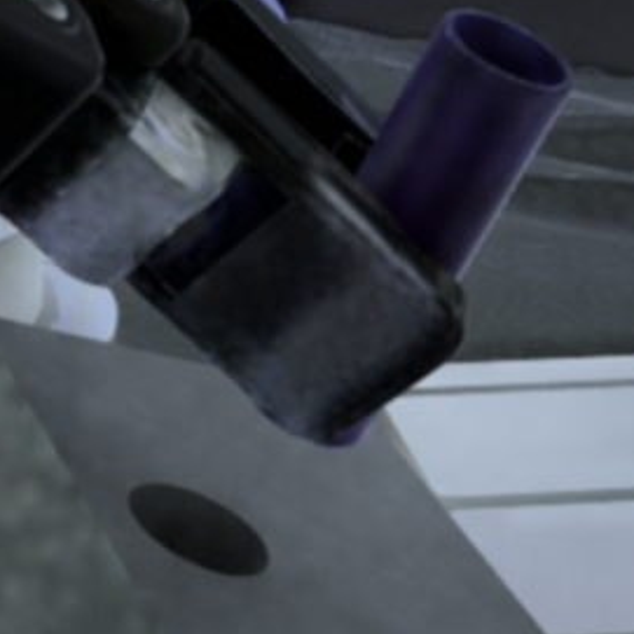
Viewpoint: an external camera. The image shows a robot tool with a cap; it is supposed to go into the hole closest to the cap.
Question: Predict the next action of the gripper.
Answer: Swing the cap's tail end 10 degrees away from the camera, pivoting on its leading end. Shift the cap 3.8 mm left and 1.9 mm towards the camera. Then guide it straight in.
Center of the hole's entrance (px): [199, 528]
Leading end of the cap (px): [305, 403]
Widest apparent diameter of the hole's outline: 155 px
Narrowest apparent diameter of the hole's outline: 65 px
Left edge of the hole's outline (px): [130, 492]
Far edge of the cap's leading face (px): [321, 373]
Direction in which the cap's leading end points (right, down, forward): [-0.37, 0.73, 0.57]
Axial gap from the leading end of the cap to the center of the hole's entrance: 18.1 mm
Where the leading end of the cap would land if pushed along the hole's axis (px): [232, 538]
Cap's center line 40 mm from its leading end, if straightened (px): [484, 71]
